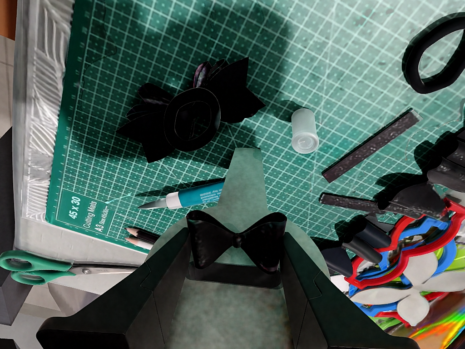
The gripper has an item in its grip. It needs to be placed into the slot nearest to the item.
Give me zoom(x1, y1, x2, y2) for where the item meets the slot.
zoom(160, 170, 320, 330)
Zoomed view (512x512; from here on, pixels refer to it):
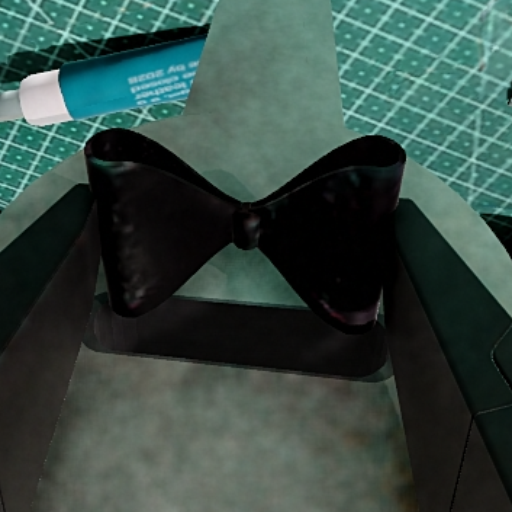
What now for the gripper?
Swing the item's tail end 12° closer to the camera, pivoting on its leading end. Shift the item 3.8 mm closer to the camera. Then push it straight in.
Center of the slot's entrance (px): (240, 334)
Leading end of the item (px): (240, 309)
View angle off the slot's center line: 30°
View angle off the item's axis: 44°
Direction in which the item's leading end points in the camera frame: [-0.01, 0.86, 0.51]
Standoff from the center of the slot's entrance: 1.3 mm
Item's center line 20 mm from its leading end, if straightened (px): (242, 238)
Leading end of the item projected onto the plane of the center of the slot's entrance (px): (240, 314)
